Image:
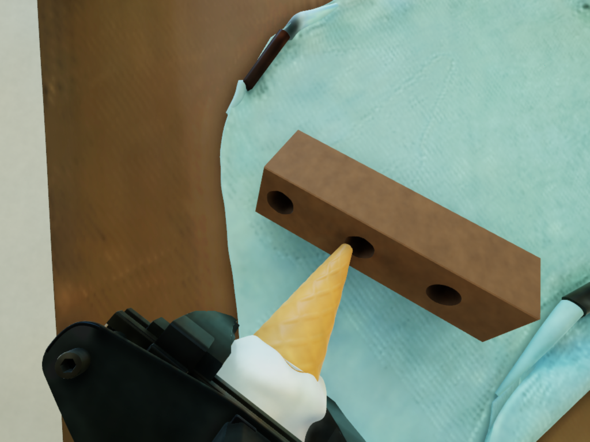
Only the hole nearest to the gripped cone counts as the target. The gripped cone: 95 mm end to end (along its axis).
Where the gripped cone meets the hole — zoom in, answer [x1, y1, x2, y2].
[240, 180, 420, 360]
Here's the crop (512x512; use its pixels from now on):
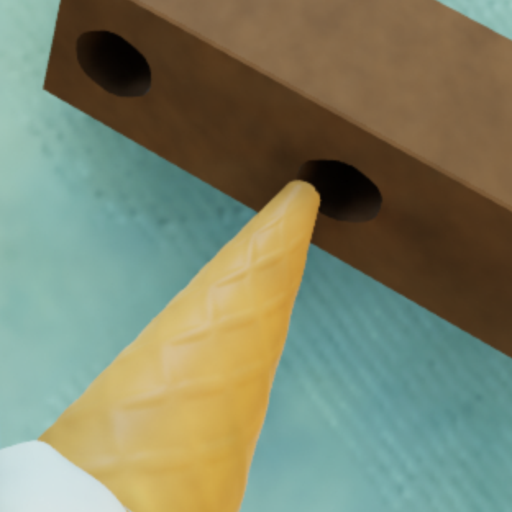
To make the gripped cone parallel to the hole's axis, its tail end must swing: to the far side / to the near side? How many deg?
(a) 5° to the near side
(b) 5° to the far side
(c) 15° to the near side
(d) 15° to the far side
c
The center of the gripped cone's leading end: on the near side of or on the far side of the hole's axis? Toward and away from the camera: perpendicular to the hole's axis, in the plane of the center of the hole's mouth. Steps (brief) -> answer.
Leading end at [308, 185], hole at [337, 191]
Gap along the axis ≈ 3.5 mm
Pushed straight in, it lands at [316, 169]
Its miss has a component of 10.6 px to the near side
Scale that way ≈ 3.97 px/mm
Offset = 10.6 / 3.97 = 2.7 mm
Answer: near side
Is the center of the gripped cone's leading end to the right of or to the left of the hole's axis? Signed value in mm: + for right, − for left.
-4.5
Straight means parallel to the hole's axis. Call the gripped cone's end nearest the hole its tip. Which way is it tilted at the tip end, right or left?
right
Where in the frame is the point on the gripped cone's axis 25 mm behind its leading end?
[229, 324]
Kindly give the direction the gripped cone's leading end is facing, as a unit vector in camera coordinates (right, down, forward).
[0.52, -0.78, 0.36]
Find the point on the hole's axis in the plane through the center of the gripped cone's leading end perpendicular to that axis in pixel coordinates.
[330, 207]
